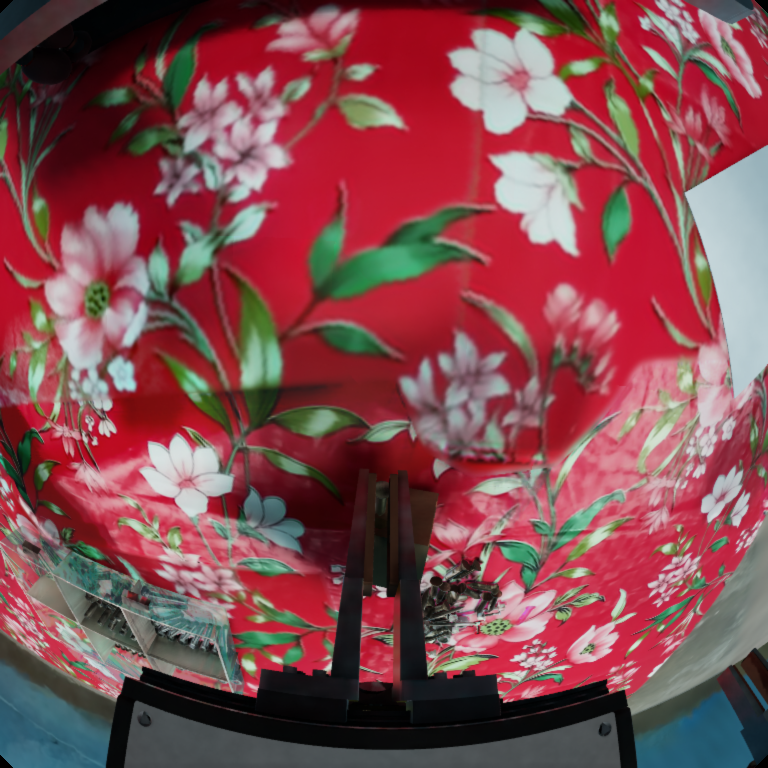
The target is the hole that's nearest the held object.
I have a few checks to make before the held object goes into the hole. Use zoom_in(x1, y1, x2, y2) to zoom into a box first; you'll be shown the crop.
zoom_in(320, 430, 440, 550)
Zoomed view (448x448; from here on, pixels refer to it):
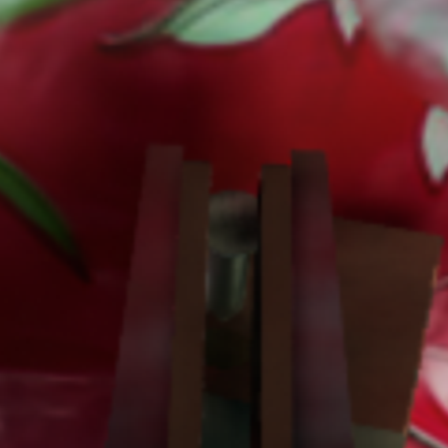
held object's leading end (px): [222, 320]
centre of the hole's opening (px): [221, 348]
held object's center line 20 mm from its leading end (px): [230, 240]
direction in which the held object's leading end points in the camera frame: [-0.05, 0.73, 0.68]
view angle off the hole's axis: 51 degrees
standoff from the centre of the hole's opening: 0.5 mm
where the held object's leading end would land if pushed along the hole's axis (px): [222, 323]
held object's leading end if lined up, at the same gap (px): [221, 344]

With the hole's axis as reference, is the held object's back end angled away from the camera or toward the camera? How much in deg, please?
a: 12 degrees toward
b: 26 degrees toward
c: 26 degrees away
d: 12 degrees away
b

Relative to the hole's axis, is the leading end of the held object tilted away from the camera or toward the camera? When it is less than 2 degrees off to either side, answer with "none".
away

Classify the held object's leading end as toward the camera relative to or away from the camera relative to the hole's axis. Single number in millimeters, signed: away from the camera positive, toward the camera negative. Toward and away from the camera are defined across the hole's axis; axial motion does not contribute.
4.8
